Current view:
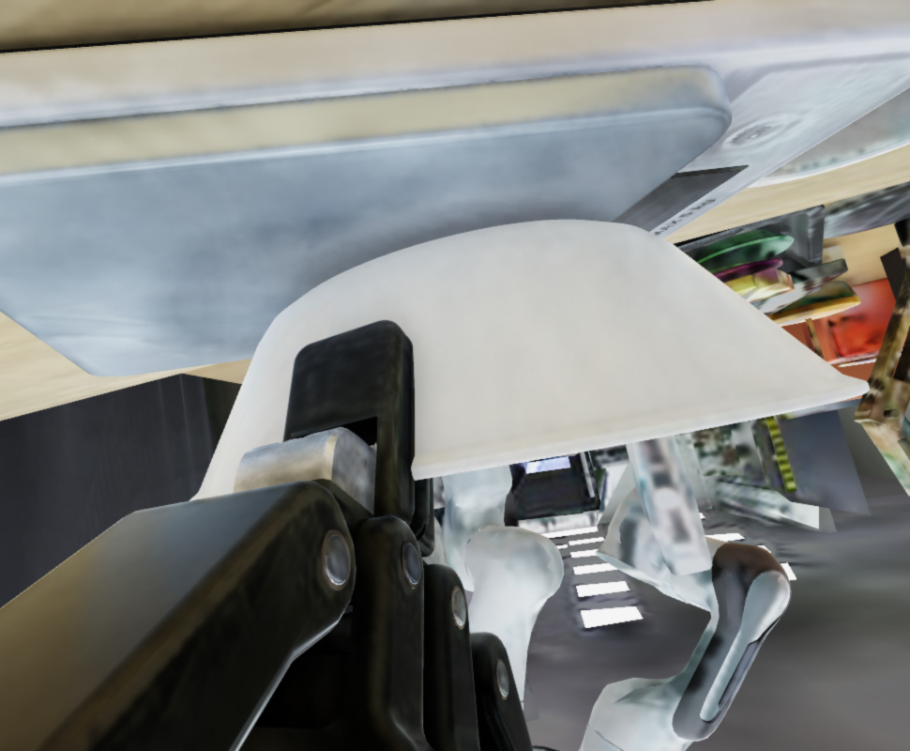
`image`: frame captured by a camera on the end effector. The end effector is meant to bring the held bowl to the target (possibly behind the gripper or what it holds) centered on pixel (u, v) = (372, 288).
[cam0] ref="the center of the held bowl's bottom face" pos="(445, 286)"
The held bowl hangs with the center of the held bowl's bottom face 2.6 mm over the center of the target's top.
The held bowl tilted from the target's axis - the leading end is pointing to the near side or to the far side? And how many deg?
near side, 1 degree
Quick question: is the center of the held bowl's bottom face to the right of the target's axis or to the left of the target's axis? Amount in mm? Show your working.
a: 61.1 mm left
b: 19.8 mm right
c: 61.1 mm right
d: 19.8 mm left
Leading end at (445, 286), target at (372, 288)
Gap along the axis ≈ 2.6 mm
Pushed straight on, it lands at (443, 277)
Its miss has a component of 71.3 px right
Scale that way ≈ 3.61 px/mm
Offset = 71.3 / 3.61 = 19.8 mm
Answer: b
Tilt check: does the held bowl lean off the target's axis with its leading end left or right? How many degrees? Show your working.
Leading end at (445, 286)
30 mm back along its center line: (468, 390)
If it were straight, that would be at (468, 389)
The difference has a component of 0.6 px right
At about 3.75 px/mm, that's 0.6 / 3.75 = 0.2 mm
Its tail end leans asin(0.2 / 30) = 0° that way
Answer: 0 degrees
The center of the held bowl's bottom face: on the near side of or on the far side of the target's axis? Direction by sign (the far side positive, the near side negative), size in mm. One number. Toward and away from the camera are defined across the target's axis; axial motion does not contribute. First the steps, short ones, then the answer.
Leading end at (445, 286), target at (372, 288)
Gap along the axis ≈ 2.6 mm
Pushed straight on, it lands at (443, 277)
Its miss has a component of 5.9 px to the far side
Scale that way ≈ 1.02 px/mm
Offset = 5.9 / 1.02 = 5.8 mm
Answer: +5.8
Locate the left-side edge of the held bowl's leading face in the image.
(291, 322)
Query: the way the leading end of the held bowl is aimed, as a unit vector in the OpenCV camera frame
[-0.18, -0.97, 0.15]
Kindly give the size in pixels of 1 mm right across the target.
3.6
